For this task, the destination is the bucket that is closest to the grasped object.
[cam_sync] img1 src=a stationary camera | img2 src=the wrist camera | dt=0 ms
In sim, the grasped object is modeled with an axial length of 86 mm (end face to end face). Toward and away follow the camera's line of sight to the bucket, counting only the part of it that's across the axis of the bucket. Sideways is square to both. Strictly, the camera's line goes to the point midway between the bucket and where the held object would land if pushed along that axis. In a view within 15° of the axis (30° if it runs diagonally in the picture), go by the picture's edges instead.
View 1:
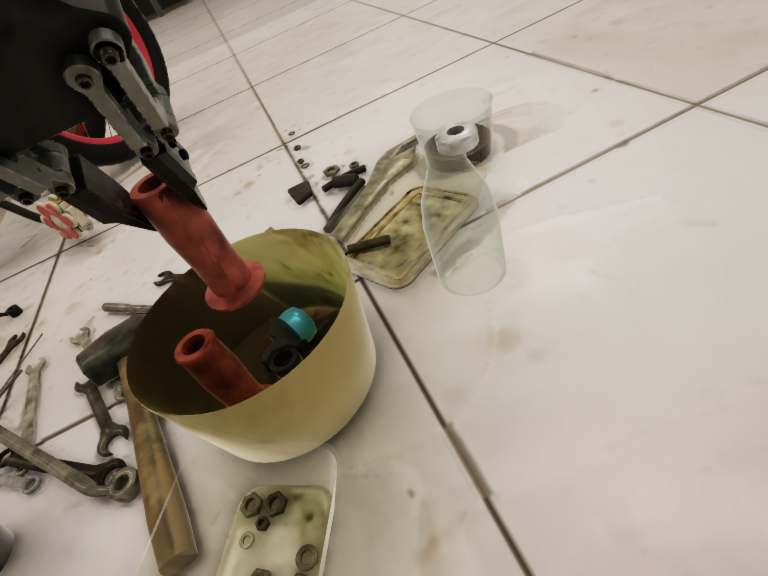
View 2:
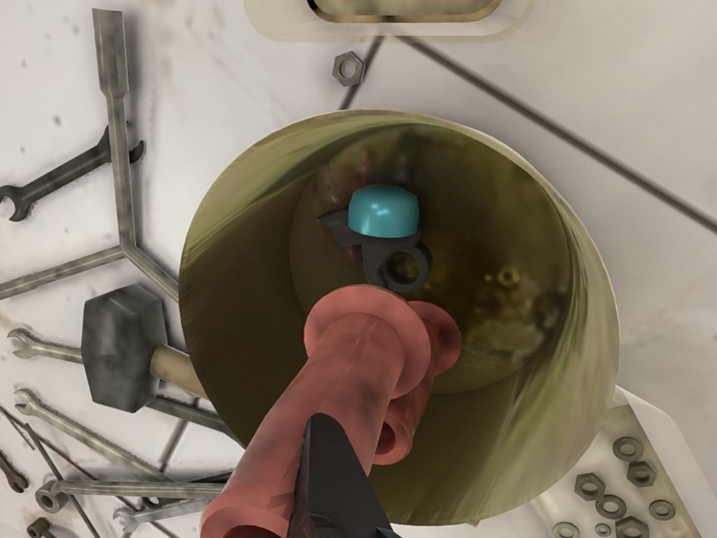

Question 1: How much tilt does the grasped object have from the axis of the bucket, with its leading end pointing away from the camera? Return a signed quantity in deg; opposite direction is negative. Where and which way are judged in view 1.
3
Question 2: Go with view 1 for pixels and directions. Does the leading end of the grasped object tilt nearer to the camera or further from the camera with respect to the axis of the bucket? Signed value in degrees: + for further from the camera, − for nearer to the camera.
3
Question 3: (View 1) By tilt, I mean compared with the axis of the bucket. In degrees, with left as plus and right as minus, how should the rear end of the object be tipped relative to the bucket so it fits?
-2°
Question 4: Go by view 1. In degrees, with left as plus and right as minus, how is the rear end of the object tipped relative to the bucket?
+2°
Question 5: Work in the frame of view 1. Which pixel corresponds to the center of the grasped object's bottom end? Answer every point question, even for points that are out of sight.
x=237, y=286
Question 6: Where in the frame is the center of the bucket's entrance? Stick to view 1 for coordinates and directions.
x=237, y=307
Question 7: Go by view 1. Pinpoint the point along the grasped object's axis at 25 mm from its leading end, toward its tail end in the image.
x=216, y=261
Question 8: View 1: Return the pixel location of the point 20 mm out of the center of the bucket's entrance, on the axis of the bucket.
x=221, y=287
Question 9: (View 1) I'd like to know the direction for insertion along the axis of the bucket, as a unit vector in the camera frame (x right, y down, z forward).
[0.30, 0.68, 0.67]
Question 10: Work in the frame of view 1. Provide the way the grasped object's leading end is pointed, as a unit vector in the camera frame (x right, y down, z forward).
[0.28, 0.63, 0.72]
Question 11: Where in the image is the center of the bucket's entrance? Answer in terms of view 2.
x=372, y=342
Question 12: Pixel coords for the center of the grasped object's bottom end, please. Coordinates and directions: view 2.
x=367, y=341
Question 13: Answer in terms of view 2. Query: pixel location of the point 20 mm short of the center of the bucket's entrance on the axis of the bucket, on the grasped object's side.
x=355, y=369
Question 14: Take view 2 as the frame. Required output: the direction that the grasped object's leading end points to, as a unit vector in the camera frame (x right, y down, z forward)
[0.26, -0.37, 0.89]
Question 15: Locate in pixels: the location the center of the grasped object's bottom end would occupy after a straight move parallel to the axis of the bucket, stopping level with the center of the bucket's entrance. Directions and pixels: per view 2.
x=378, y=324
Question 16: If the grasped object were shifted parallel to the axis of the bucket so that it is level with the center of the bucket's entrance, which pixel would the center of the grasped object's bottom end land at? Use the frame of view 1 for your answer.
x=247, y=300
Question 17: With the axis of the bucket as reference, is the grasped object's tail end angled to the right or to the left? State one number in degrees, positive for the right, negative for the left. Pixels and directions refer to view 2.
4
